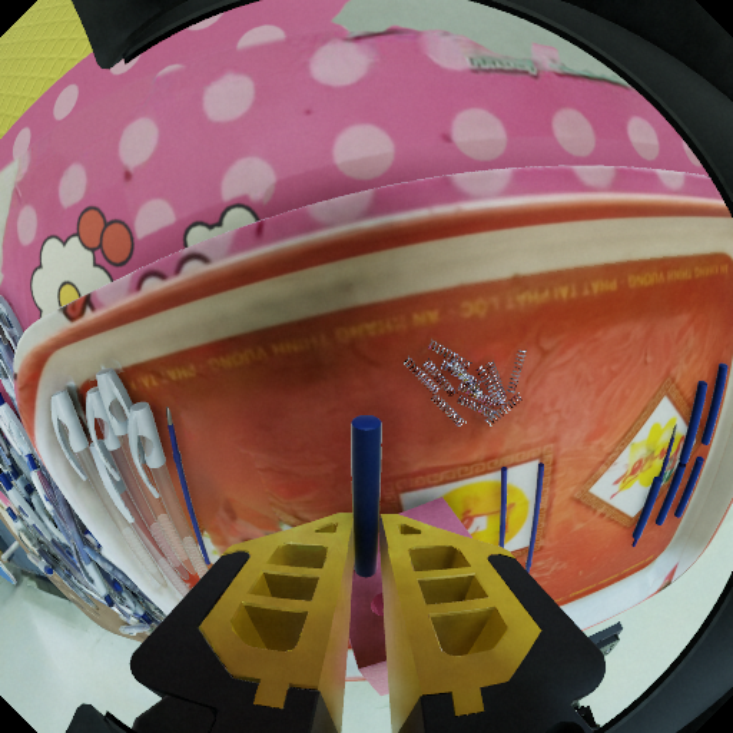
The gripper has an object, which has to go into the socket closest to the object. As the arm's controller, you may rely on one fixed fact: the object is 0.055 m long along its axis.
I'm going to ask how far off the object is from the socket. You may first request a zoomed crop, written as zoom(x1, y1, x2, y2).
zoom(300, 510, 450, 660)
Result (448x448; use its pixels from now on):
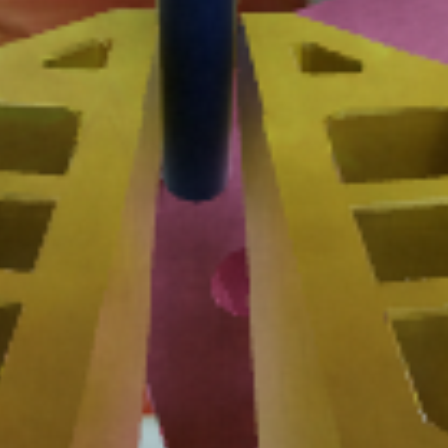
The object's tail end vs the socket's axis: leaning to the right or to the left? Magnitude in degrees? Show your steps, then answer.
Leading end at (196, 178)
20 mm back along its center line: (196, 58)
If it were straight, that would be at (150, 60)
The difference has a component of 43.4 px to the right
At about 10.98 px/mm, that's 43.4 / 10.98 = 4.0 mm
Its tail end leans asin(4.0 / 20) = 12° that way, so its leading end points to the left
Final answer: Right, 12°
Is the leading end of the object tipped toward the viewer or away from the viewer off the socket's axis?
Away
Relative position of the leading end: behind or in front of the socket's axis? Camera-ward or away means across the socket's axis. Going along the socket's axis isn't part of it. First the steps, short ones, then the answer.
Leading end at (196, 178), socket at (255, 280)
Gap along the axis ≈ 21.5 mm
Pushed straight in, it lands at (233, 272)
Its miss has a component of 14.7 px away from the viewer
Scale that way ≈ 6.81 px/mm
Offset = 14.7 / 6.81 = 2.2 mm
Final answer: Behind
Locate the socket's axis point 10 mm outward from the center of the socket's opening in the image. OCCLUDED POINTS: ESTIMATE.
(240, 240)
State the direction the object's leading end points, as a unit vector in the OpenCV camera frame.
[0.00, 0.93, 0.36]
